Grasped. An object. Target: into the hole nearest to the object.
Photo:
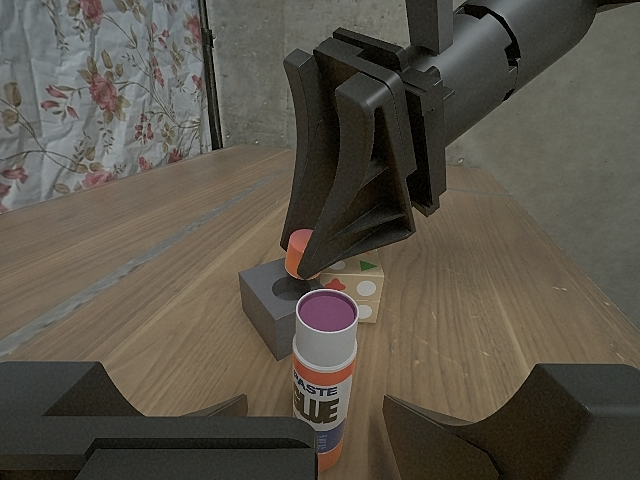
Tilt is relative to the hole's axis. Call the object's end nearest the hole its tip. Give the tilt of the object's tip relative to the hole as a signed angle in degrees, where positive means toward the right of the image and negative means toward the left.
-9°
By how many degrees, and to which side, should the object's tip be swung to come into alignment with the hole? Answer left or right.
9 degrees, right
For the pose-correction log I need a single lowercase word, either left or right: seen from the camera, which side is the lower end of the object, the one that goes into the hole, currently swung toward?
left
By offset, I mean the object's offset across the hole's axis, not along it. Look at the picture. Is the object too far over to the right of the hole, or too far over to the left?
right
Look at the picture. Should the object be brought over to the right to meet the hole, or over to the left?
left
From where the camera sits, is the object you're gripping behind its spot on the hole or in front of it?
Behind
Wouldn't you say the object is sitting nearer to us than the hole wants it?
No
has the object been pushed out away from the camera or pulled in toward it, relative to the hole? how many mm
pushed out away from the camera, 7.0 mm
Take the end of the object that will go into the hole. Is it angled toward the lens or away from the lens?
Away from the lens
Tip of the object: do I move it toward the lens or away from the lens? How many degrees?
Toward the lens, 11°
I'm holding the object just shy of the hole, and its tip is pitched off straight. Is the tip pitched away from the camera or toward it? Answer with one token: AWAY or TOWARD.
AWAY
